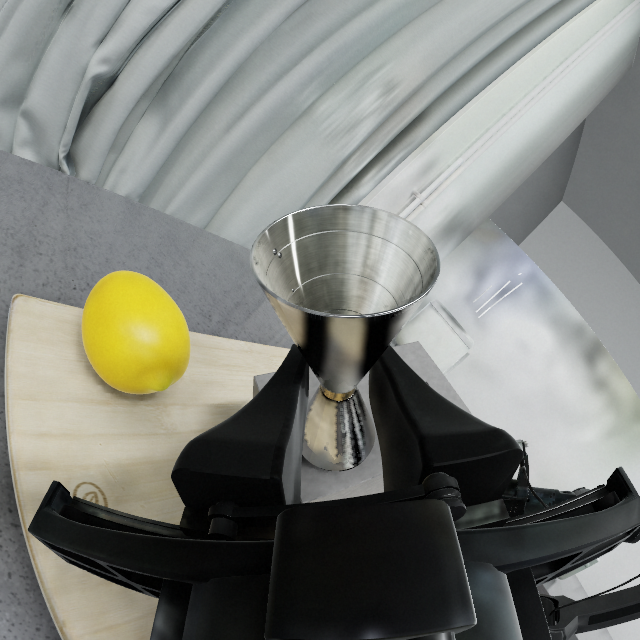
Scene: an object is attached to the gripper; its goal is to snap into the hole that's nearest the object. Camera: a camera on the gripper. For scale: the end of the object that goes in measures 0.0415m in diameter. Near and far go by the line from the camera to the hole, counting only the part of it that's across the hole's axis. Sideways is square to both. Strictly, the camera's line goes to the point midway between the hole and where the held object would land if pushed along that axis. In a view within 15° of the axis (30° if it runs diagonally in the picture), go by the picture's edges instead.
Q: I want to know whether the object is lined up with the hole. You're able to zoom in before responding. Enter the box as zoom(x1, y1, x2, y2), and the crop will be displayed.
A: zoom(260, 160, 620, 520)
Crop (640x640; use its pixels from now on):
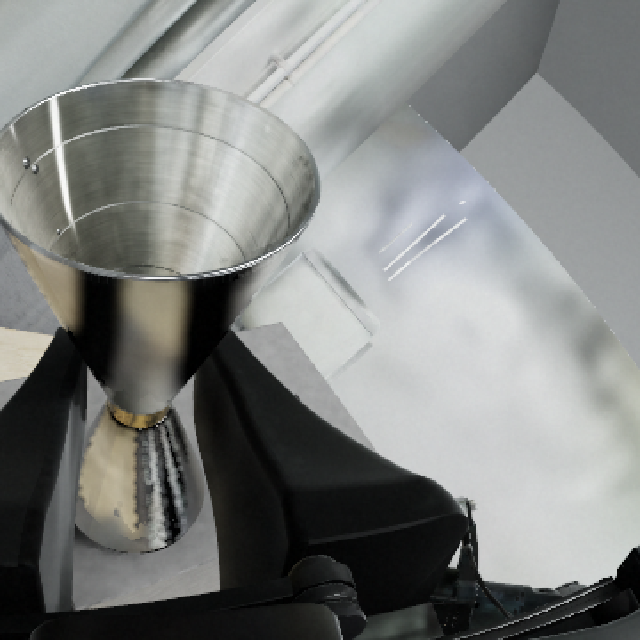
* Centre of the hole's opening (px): (131, 489)
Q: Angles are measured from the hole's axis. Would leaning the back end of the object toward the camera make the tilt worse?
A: Yes
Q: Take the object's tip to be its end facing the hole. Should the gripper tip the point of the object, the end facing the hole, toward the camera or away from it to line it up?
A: Toward the camera
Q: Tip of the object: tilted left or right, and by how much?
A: Right by 8°
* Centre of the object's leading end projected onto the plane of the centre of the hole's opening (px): (130, 494)
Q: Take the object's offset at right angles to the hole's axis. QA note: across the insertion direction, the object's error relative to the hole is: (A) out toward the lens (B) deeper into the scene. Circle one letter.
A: A
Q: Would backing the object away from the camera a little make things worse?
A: No
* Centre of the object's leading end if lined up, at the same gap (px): (135, 480)
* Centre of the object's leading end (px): (134, 485)
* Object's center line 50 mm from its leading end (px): (139, 398)
